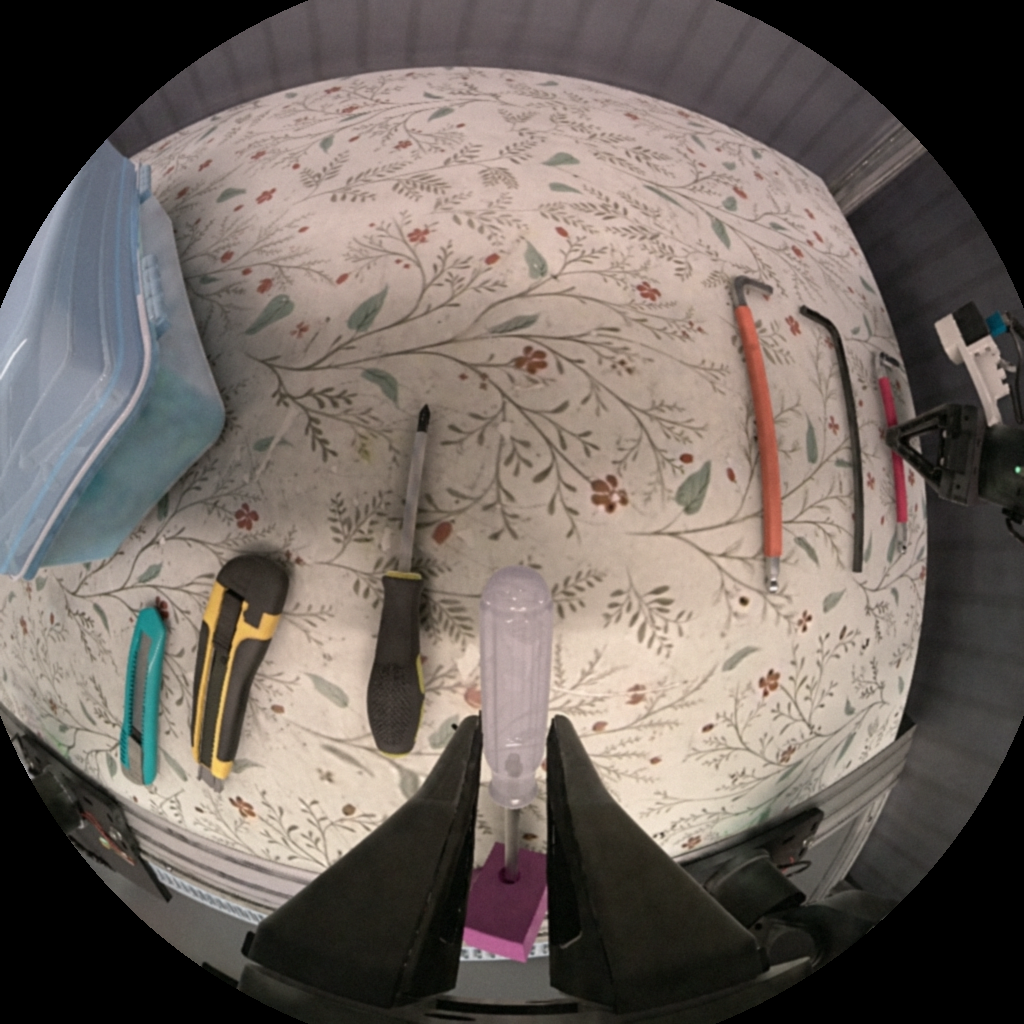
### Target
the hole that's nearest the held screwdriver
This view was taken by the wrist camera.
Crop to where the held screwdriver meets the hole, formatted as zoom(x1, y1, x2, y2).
zoom(470, 820, 570, 920)
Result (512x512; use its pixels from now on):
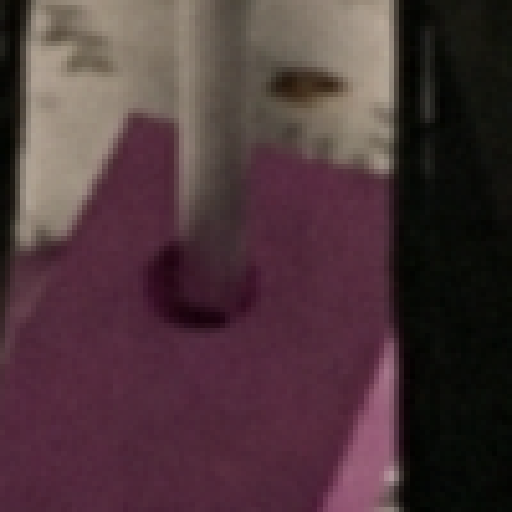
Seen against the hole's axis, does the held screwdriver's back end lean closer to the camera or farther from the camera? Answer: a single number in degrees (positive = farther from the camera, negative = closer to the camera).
+1
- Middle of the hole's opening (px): [201, 283]
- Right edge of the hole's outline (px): [260, 276]
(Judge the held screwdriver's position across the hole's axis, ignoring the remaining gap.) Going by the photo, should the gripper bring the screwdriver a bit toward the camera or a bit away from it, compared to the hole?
A bit away from the camera, 7 mm.
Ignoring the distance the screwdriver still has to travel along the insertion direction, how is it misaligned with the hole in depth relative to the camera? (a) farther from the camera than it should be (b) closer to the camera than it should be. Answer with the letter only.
b
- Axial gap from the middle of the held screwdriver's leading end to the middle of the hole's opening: 0.011 m
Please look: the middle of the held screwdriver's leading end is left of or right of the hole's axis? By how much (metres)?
Right, 0.001 m
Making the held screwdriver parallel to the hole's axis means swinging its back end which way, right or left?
Left
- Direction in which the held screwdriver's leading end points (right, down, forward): [-0.01, 0.98, 0.19]
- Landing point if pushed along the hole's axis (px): [218, 349]
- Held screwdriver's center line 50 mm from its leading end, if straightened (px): [172, 44]
